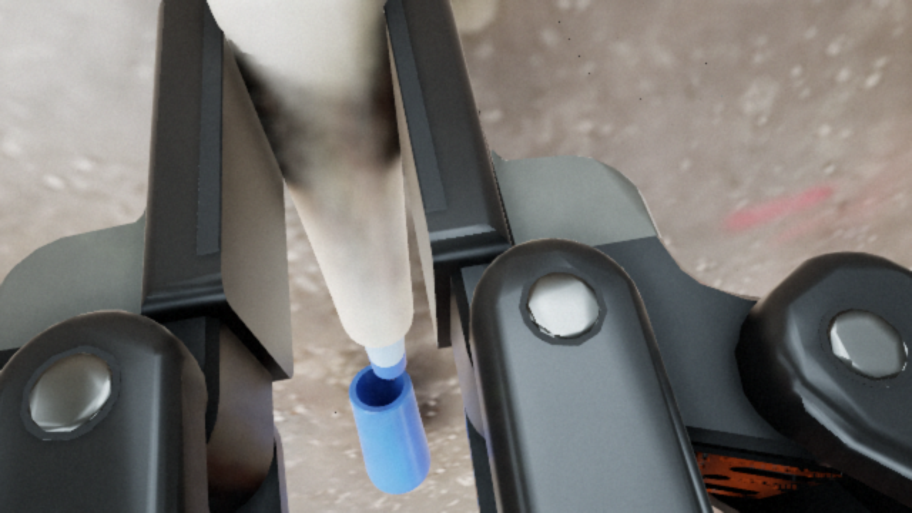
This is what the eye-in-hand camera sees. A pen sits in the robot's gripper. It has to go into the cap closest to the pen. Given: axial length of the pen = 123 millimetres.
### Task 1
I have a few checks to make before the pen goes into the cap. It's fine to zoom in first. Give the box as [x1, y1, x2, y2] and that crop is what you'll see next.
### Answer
[330, 270, 490, 430]
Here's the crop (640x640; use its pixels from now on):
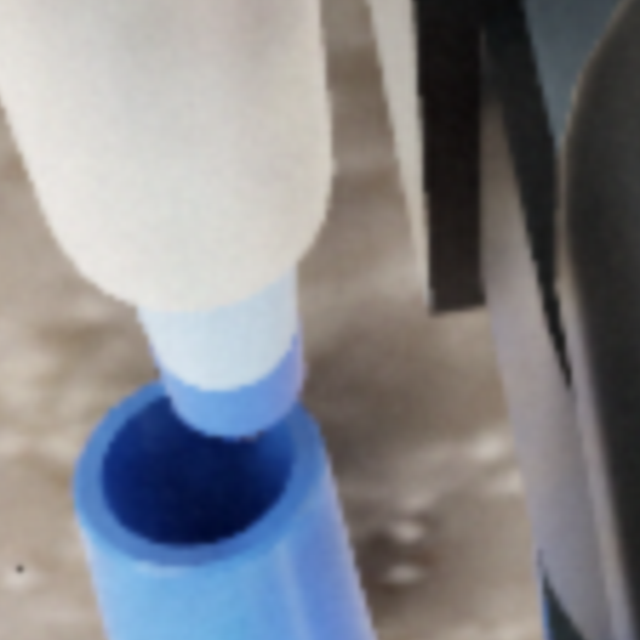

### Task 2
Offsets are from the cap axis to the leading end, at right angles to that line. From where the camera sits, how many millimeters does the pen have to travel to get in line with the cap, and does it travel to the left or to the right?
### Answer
3.3 mm, to the left

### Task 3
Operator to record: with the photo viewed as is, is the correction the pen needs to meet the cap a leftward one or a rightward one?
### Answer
Leftward

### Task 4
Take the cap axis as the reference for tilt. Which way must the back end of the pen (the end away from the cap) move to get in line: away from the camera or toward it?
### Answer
Away from the camera

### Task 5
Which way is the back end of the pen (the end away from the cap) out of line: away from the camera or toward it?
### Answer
Toward it
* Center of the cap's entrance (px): (197, 463)
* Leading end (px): (248, 427)
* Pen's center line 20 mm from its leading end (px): (209, 262)
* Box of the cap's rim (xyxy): [101, 386, 293, 546]
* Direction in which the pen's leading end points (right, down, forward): [0.01, 0.59, 0.80]
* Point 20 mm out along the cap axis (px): (140, 236)
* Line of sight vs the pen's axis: 25.3°
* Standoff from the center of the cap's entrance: 2.2 mm
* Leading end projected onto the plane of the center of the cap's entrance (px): (253, 450)
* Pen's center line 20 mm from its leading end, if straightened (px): (195, 194)
